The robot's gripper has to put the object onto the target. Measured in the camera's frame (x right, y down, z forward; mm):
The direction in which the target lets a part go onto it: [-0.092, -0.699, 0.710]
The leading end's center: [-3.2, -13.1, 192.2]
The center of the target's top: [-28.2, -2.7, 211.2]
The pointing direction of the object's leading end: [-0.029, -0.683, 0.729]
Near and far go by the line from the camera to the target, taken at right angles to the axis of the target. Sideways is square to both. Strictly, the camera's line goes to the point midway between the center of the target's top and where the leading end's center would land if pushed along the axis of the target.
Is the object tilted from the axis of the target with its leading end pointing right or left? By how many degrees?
right, 4 degrees

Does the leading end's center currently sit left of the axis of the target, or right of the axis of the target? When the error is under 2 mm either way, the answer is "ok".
right

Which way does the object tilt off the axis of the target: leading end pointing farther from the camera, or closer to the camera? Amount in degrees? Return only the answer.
farther, 1 degree

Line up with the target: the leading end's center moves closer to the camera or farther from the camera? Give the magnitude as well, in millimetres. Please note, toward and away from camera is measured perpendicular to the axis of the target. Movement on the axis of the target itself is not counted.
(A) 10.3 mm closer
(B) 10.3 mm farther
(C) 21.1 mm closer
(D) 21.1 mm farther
D
